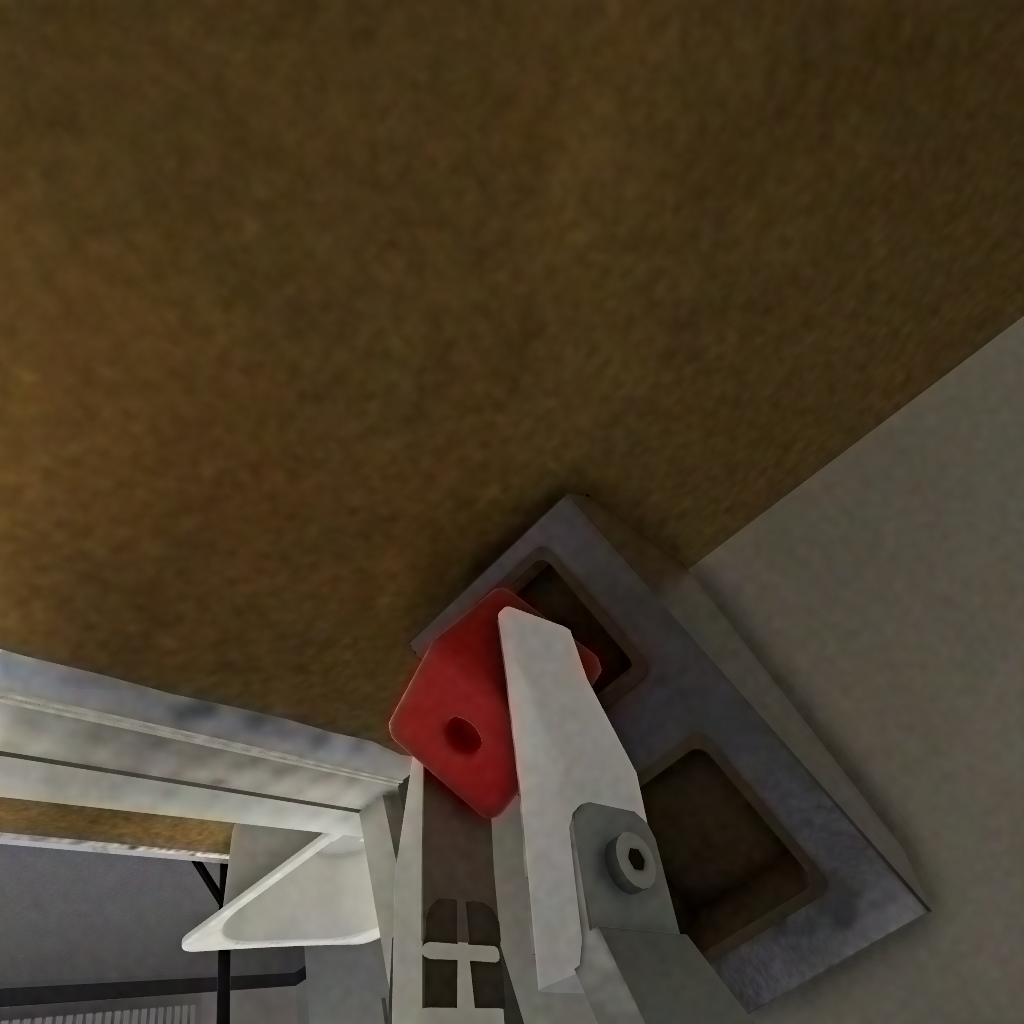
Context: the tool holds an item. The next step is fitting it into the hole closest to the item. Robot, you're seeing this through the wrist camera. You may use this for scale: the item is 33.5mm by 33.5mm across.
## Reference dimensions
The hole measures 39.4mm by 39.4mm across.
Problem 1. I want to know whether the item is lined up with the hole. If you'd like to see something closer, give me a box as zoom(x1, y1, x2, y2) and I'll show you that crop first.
zoom(430, 490, 740, 800)
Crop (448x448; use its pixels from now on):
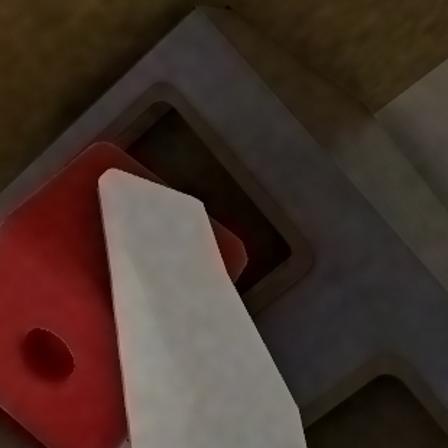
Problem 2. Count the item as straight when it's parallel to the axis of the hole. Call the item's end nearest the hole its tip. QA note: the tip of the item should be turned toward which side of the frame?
Left
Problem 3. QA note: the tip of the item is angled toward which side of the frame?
Right
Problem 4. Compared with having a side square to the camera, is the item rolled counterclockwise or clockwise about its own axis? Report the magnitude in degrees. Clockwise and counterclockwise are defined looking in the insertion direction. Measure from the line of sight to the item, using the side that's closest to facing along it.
Counterclockwise, 5°
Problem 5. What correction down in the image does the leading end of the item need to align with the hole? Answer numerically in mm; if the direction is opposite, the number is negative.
-0.1
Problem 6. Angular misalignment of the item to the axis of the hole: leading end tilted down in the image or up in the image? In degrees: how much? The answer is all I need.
Up, 17°
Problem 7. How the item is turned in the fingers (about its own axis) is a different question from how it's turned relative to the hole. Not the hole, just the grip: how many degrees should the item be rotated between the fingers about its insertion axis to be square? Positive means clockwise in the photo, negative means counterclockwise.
11°
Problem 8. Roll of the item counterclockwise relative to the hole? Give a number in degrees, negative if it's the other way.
12
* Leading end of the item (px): (138, 248)
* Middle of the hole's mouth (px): (155, 236)
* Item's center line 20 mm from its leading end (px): (87, 308)
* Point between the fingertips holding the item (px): (88, 247)
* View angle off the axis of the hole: 23°
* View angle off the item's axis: 39°
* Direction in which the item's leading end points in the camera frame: [0.44, -0.27, 0.86]
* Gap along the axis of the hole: 10.1 mm
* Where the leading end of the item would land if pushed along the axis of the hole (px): (156, 237)
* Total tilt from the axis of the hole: 17°
